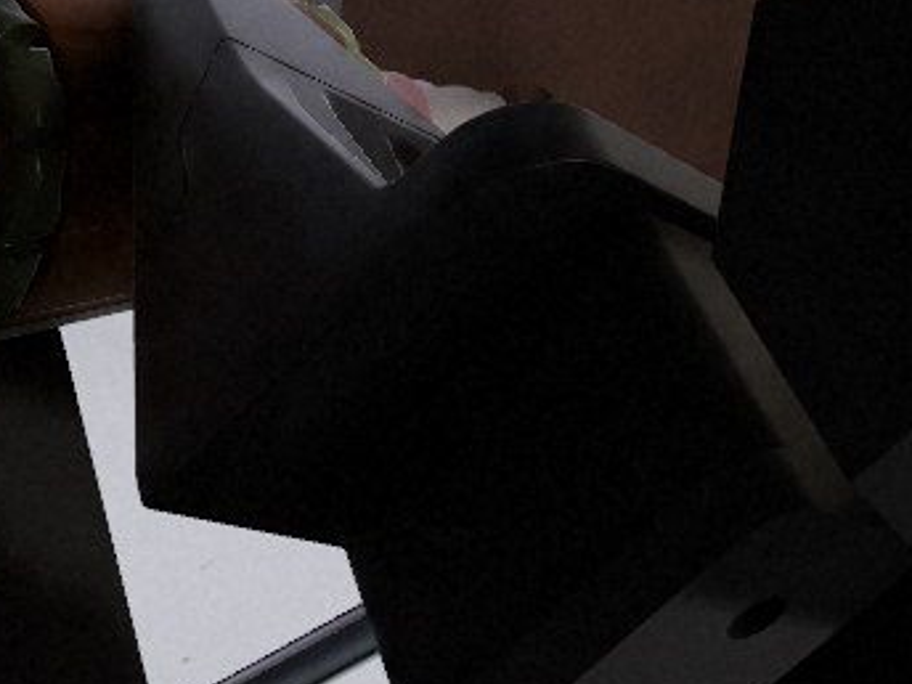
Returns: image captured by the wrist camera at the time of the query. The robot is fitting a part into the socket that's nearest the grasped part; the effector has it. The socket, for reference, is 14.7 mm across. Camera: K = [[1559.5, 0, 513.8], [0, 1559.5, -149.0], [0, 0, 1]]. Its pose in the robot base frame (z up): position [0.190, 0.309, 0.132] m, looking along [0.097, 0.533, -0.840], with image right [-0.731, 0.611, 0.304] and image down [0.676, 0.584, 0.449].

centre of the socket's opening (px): (518, 130)
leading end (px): (488, 117)
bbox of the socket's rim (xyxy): [475, 82, 562, 178]
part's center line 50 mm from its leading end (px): (321, 126)
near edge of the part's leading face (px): (510, 127)
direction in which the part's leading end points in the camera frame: [0.38, 0.13, 0.91]
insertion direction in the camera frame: [0.46, 0.38, 0.81]
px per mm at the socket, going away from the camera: 5.7
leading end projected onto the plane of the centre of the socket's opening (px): (504, 125)
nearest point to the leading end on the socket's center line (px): (502, 121)
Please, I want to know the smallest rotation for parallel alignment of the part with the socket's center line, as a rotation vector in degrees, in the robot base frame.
[15, -2, -6]
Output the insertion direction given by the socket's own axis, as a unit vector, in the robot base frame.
[0.00, 0.93, -0.37]
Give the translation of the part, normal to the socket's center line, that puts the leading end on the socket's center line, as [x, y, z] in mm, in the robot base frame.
[-1.4, 0.8, 2.0]
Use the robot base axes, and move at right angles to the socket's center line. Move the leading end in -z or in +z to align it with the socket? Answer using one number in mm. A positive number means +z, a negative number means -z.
+2.0
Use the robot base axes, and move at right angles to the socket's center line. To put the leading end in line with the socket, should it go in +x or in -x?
-x
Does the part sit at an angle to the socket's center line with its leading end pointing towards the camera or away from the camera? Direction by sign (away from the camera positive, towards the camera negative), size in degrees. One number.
+11
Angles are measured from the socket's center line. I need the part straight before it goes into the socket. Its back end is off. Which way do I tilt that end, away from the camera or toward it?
Away from the camera.
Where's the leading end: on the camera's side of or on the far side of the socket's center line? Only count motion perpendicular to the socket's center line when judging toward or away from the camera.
far side
